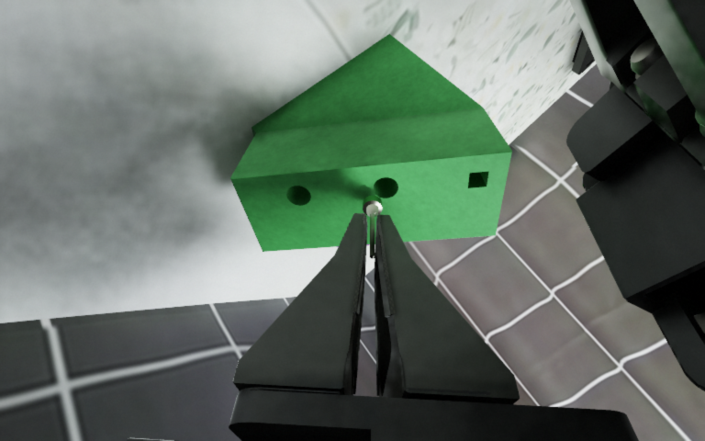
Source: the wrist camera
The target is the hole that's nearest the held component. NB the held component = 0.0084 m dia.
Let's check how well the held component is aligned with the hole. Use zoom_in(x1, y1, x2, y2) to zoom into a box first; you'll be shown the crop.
zoom_in(330, 160, 430, 260)
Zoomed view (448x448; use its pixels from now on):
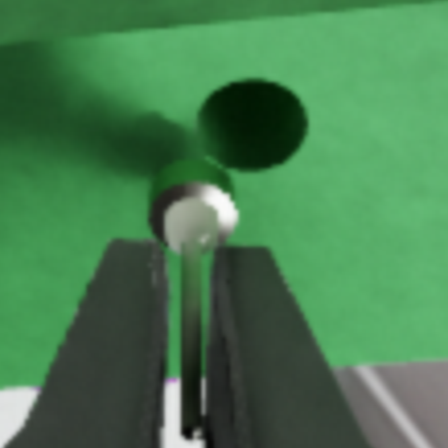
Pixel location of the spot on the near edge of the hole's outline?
(250, 78)
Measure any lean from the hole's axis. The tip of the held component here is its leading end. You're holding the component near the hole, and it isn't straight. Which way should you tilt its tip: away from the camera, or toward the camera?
toward
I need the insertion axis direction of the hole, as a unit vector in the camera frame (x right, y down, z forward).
[0.04, -0.65, 0.76]
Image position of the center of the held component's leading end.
(192, 194)
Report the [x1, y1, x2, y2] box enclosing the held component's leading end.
[149, 158, 234, 229]
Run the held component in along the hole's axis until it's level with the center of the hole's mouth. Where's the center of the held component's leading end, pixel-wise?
(191, 162)
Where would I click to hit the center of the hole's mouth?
(251, 126)
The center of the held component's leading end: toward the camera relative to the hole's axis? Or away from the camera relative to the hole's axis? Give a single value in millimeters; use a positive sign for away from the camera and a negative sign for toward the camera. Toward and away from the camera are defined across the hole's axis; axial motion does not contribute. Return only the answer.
4.0
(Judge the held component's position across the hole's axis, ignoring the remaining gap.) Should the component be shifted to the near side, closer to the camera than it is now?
Yes
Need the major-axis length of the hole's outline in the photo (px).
113
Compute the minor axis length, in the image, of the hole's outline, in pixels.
92
